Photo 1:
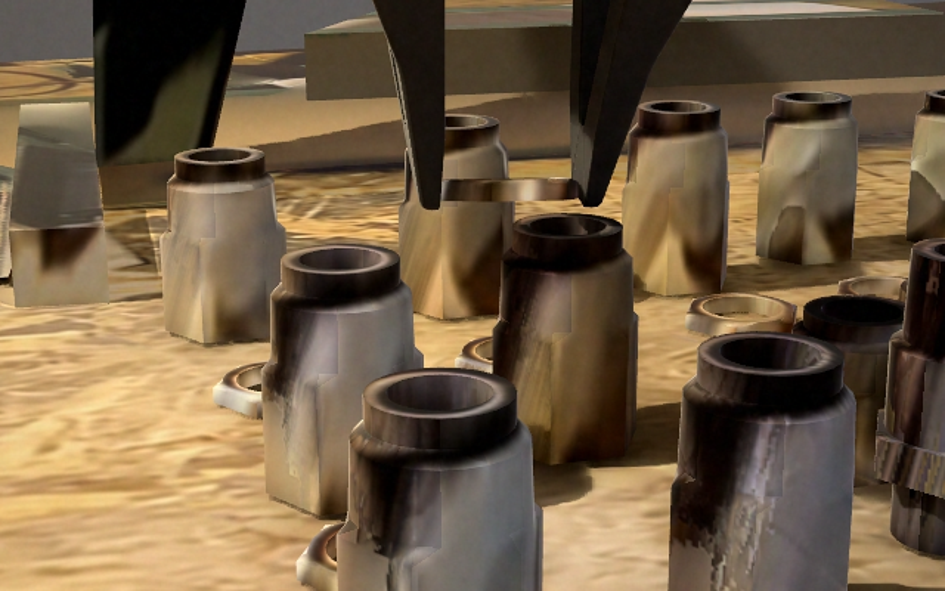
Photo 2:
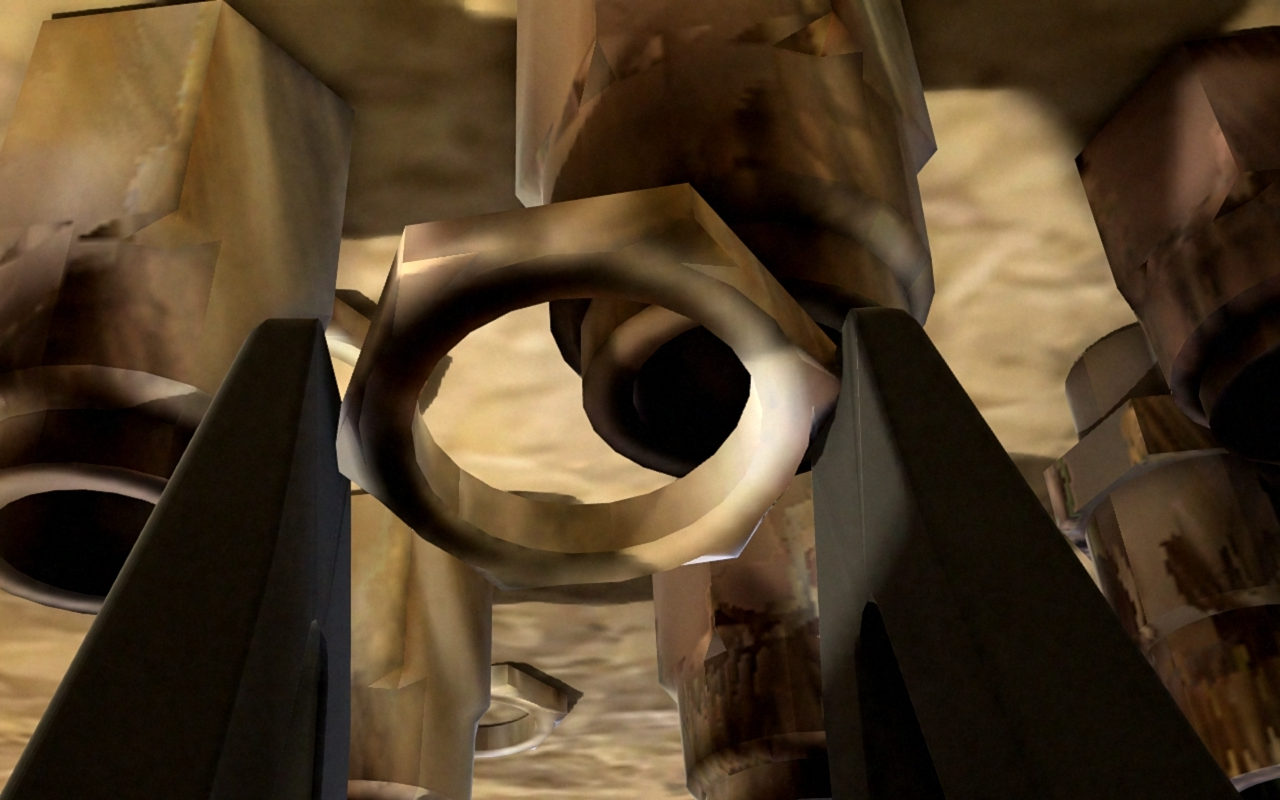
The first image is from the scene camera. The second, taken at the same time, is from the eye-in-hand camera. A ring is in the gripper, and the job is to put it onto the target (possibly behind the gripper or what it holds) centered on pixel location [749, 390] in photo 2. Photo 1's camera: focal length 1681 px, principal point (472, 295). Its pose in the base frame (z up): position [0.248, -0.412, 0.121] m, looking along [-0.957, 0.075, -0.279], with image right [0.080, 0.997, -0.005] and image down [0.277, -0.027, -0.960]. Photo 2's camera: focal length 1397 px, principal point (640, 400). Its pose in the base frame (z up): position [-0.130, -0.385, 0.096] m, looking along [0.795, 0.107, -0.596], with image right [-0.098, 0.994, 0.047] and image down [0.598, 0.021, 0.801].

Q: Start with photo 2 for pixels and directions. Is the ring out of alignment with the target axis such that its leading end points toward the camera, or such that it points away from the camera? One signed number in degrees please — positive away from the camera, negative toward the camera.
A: 11
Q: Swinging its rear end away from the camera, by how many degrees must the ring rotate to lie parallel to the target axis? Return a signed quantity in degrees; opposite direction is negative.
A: 11
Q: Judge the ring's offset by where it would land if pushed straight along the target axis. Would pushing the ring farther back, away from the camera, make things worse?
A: No
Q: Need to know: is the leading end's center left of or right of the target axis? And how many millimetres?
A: left, 10 mm
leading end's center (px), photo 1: (508, 199)
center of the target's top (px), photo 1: (567, 225)
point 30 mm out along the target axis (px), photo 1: (569, 68)
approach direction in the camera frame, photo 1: [0.00, 0.96, 0.28]
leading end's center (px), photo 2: (585, 387)
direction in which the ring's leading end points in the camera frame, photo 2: [-0.07, -0.67, 0.74]
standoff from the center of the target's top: 4 mm
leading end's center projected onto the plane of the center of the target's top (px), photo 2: (583, 331)
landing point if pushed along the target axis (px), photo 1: (508, 220)
